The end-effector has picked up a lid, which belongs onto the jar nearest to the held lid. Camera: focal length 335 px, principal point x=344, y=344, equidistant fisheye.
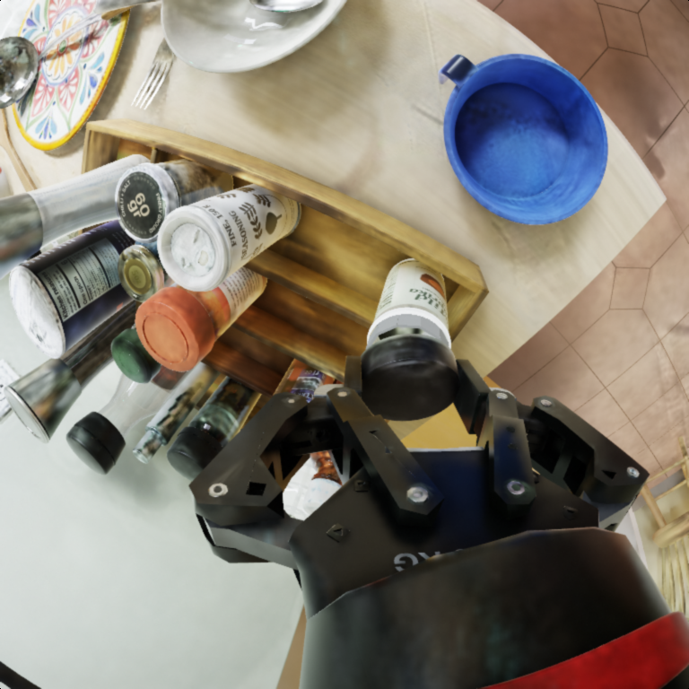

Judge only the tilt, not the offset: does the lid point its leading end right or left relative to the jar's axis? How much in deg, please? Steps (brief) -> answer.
Leading end at x=406, y=369
10 mm back along its center line: x=408, y=384
If it were straight, that would be at x=404, y=381
The difference has a component of 3.6 px right
At about 2.03 px/mm, that's 3.6 / 2.03 = 1.8 mm
Its back end leans asin(1.8 / 10) = 10° that way, so its leading end points left
=> left, 10°
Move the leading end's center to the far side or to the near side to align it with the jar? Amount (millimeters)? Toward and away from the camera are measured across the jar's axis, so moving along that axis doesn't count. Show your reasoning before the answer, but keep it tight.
Leading end at x=406, y=369, jar at x=406, y=361
Gap along the axis ≈ 7.5 mm
Pushed straight on, it lands at x=407, y=361
Its miss has a component of 0.6 px to the near side
Scale that way ≈ 1.53 px/mm
Offset = 0.6 / 1.53 = 0.4 mm
=> far side, 0.4 mm
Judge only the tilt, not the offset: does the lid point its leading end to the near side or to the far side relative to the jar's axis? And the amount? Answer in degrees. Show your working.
If it were straight, the lid would be seen about 37° from end-on
It's seen about 50° from end-on
Its back end leans 50 - 37 = 13° to the far side, so its leading end points to the near side
=> near side, 13°
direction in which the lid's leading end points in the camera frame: [0.04, -0.71, 0.70]
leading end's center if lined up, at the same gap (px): x=405, y=370
